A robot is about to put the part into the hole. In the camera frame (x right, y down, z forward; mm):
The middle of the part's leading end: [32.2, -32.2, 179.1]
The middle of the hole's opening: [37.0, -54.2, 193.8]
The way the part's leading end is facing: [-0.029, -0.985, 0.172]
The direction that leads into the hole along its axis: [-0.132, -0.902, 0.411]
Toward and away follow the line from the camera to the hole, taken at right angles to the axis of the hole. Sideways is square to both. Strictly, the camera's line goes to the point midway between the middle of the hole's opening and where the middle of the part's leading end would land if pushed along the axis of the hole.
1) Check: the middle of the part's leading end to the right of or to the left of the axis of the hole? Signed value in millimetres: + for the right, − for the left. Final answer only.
-7

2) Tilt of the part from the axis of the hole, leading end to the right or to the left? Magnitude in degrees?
right, 10°

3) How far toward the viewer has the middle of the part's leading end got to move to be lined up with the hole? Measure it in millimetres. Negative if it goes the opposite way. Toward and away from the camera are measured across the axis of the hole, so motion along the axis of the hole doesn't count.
-7

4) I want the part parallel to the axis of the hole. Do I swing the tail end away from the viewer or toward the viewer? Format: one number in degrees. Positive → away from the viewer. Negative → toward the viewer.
-12
